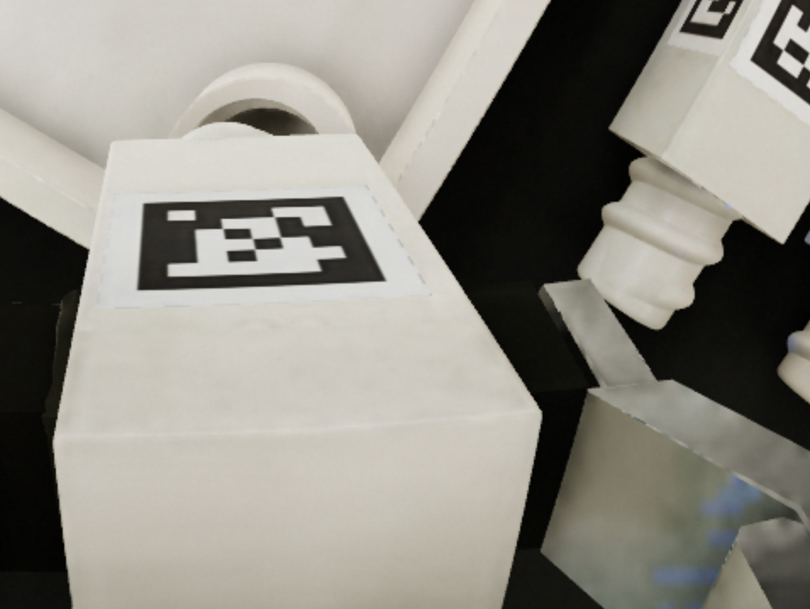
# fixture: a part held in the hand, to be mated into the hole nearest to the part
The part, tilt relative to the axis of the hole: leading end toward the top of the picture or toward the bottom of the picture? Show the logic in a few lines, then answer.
Leading end at (224, 184)
50 mm back along its center line: (253, 346)
If it were straight, that would be at (180, 295)
The difference has a component of 51.4 px toward the bottom of the picture
At about 9.3 px/mm, that's 51.4 / 9.3 = 5.5 mm
Its rear end leans asin(5.5 / 50) = 6° that way, so its leading end points toward the top of the picture
=> Up

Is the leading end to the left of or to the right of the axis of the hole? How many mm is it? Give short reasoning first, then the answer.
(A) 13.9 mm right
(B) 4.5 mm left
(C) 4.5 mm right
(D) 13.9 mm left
Leading end at (224, 184), hole at (256, 173)
Gap along the axis ≈ 7.1 mm
Pushed straight in, it lands at (228, 174)
Its miss has a component of 28.2 px to the left
Scale that way ≈ 6.33 px/mm
Offset = 28.2 / 6.33 = 4.5 mm
=> B

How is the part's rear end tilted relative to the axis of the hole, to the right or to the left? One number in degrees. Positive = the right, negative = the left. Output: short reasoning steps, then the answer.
Leading end at (224, 184)
50 mm back along its center line: (253, 346)
If it were straight, that would be at (180, 295)
The difference has a component of 73.2 px to the right
At about 9.98 px/mm, that's 73.2 / 9.98 = 7.3 mm
Its rear end leans asin(7.3 / 50) = 8° that way, so its leading end points to the left
=> 8
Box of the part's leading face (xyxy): [158, 119, 290, 245]
